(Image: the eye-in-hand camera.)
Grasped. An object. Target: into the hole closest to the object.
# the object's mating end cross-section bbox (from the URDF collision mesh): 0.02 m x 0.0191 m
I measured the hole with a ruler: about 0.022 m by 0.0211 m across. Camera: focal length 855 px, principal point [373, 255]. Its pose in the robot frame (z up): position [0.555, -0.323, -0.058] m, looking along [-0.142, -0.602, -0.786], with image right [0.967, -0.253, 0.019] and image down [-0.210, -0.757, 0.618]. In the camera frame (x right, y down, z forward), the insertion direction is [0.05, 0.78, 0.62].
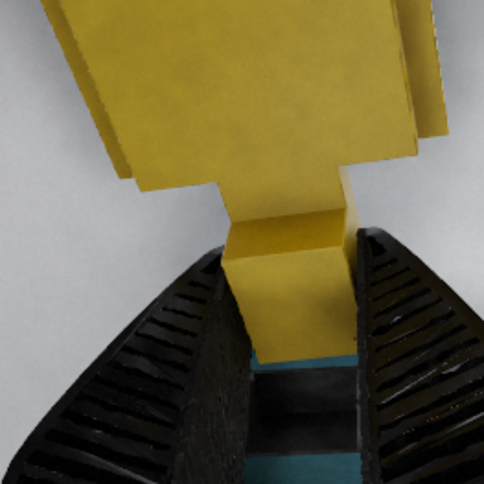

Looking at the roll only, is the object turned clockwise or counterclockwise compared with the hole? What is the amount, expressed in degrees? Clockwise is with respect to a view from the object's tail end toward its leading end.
3° clockwise

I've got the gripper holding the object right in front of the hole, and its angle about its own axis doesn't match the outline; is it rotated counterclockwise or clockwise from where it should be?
It's rotated 3° clockwise from where it should be.

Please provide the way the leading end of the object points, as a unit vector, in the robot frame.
[-0.08, -1.00, -0.02]

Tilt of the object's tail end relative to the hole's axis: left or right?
Left

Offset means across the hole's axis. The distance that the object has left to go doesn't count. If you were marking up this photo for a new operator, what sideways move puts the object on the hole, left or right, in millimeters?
Left, 5.4 mm

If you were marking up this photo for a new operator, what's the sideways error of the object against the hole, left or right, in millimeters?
Right, 5.4 mm

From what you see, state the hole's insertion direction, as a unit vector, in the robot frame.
[-0.21, -0.98, 0.00]

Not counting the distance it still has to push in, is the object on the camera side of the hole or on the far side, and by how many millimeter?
On the camera side, 0.9 mm.

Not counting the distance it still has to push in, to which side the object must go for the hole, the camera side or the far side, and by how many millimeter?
To the far side, 0.9 mm.

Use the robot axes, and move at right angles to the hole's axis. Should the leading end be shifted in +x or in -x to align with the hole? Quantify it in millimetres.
5.3 mm -x

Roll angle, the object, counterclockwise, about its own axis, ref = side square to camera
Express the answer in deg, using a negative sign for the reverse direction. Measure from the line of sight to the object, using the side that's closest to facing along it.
-16
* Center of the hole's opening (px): [301, 409]
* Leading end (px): [318, 321]
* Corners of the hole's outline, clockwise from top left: [252, 373], [356, 368], [356, 448], [241, 453]
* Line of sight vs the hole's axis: 42°
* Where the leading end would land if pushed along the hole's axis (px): [329, 408]
